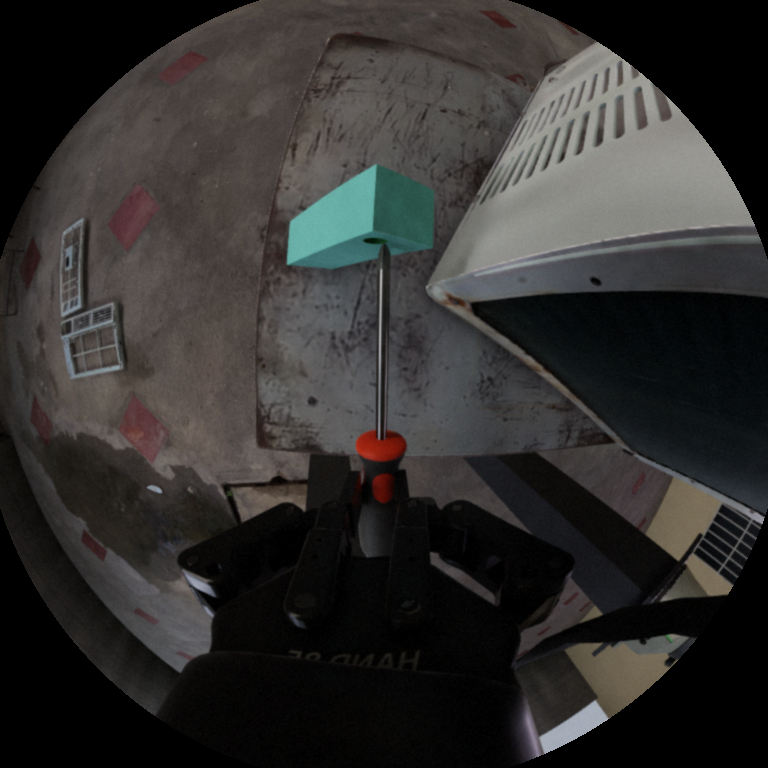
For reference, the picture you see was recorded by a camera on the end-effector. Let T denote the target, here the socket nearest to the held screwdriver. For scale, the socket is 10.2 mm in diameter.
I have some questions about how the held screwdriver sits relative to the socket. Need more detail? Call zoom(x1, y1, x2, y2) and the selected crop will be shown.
zoom(340, 220, 440, 320)
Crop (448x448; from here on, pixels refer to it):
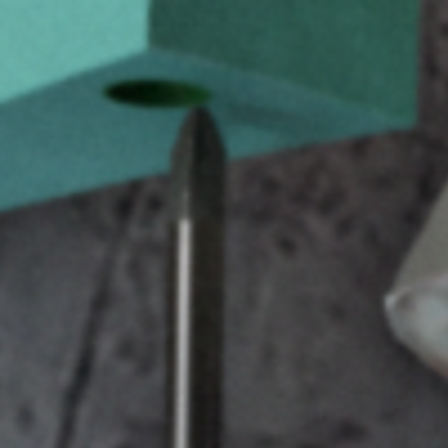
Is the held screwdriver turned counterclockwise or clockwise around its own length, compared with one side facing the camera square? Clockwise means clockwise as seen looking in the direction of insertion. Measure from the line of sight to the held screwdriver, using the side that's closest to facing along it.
Clockwise
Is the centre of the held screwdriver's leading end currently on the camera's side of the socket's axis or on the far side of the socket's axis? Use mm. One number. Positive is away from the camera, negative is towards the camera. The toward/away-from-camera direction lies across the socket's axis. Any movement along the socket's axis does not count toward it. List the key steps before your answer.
Leading end at (199, 107), socket at (157, 94)
Gap along the axis ≈ 1.1 mm
Pushed straight in, it lands at (199, 96)
Its miss has a component of 0.7 px away from the camera
Scale that way ≈ 2.56 px/mm
Offset = 0.7 / 2.56 = 0.3 mm
=> +0.3
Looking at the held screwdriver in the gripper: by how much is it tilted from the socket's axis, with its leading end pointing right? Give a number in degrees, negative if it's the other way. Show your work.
Leading end at (199, 107)
30 mm back along its center line: (194, 398)
If it were straight, that would be at (185, 399)
The difference has a component of 9.0 px right
At about 9.98 px/mm, that's 9.0 / 9.98 = 0.9 mm
Its rear end leans asin(0.9 / 30) = 2° that way, so its leading end points left
=> -2
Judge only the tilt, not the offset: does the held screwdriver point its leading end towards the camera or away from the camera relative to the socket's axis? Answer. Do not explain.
Towards
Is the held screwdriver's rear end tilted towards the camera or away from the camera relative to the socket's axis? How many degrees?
Away, 6 degrees
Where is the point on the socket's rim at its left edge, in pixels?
(106, 92)
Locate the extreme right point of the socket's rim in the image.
(208, 96)
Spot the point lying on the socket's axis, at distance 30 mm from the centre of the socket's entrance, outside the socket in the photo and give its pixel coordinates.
(143, 386)
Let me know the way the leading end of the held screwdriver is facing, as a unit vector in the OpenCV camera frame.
[0.02, -0.94, -0.35]
